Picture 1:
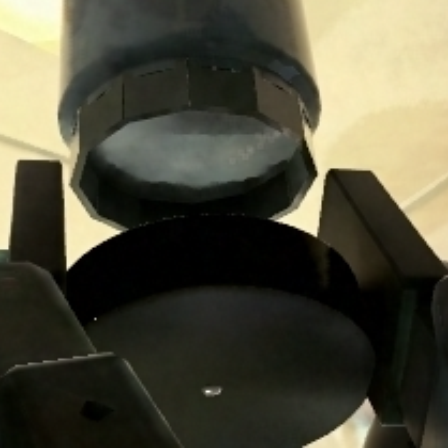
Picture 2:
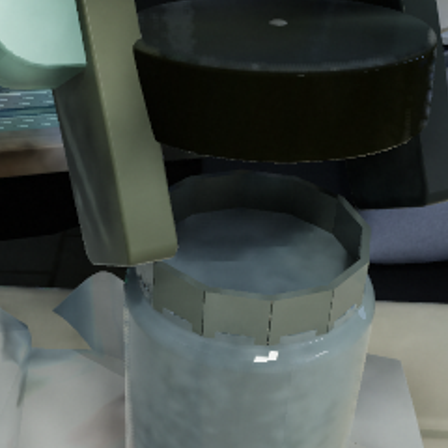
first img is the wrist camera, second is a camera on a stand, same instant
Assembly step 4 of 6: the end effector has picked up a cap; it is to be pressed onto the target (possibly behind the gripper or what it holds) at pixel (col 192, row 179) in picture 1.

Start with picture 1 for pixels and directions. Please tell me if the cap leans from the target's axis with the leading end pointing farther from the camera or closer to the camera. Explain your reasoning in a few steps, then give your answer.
Leading end at [203, 312]
10 mm back along its center line: [210, 373]
If it were straight, that would be at [207, 378]
The difference has a component of 4.3 px closer to the camera
At about 3.09 px/mm, that's 4.3 / 3.09 = 1.4 mm
Its back end leans asin(1.4 / 10) = 8° that way, so its leading end points farther from the camera
Final answer: Farther

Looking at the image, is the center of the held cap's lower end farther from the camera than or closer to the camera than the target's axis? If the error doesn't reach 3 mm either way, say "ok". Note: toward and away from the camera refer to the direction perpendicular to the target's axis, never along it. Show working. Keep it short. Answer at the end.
Picture 1: leading end at [203, 312], target at [192, 179]
Picture 2: leading end at [275, 109], target at [255, 227]
Let g be the gap along the axis, d the offset away from picture 1's camera, and s the offset to the right in picture 1
s ≈ 0.1 mm
In picture 1 it looks 19.1 mm out along the axis: 0.83 g + 0.56 d = 19.1
In picture 2 it looks 17.5 mm out along the axis: 0.84 g - 0.41 d + 0.36 s = 17.5
Solving: g = 21.7 mm, d = 1.9 mm
Final answer: ok
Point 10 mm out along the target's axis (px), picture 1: [197, 235]
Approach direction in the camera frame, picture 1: [0.02, -0.76, 0.65]
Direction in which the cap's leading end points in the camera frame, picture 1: [0.00, -0.66, 0.75]
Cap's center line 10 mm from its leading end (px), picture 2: [277, 40]
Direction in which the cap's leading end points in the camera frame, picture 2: [-0.02, 0.88, 0.47]
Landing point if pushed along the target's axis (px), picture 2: [263, 233]
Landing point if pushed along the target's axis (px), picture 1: [193, 186]
